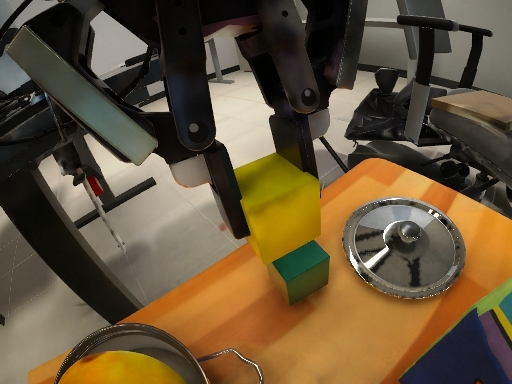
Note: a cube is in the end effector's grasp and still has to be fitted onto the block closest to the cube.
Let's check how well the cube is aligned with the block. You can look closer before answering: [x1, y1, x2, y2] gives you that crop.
[160, 120, 420, 380]
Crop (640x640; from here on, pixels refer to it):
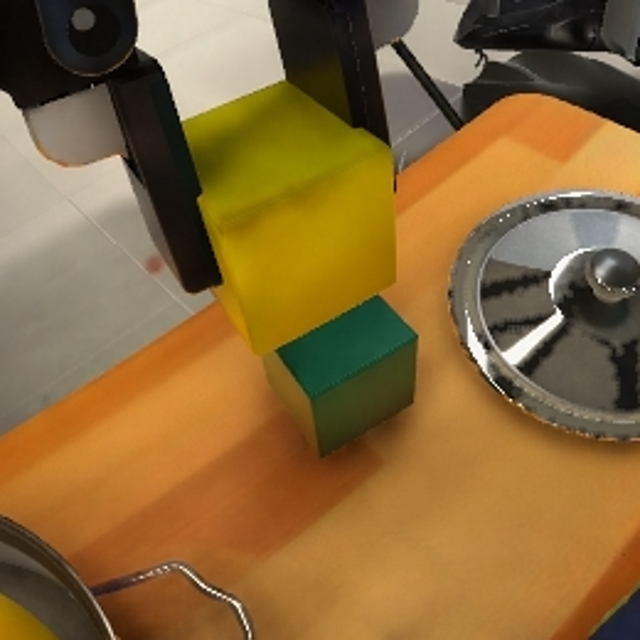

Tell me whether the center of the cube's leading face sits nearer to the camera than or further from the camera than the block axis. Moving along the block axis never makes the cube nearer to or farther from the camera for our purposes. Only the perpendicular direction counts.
nearer

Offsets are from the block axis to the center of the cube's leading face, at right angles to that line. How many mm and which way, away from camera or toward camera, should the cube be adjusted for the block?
11 mm away from the camera.

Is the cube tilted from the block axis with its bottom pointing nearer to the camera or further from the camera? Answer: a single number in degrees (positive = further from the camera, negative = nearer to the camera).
-1.1

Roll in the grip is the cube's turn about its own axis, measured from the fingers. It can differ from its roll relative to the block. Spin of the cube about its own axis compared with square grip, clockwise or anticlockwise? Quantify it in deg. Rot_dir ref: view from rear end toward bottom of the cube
anticlockwise, 0.8°

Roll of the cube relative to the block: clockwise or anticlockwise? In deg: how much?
anticlockwise, 0.3°

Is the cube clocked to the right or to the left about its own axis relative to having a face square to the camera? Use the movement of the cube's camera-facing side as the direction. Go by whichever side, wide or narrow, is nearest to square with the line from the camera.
right
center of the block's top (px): x=332, y=324
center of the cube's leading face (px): x=286, y=270
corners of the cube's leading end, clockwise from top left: x=185, y=256, x=308, y=198, x=399, y=283, x=257, y=361
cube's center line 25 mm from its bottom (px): x=265, y=160
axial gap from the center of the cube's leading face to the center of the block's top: 32 mm
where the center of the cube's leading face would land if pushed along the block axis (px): x=303, y=367
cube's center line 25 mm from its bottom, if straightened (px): x=267, y=161
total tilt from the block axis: 1.4°
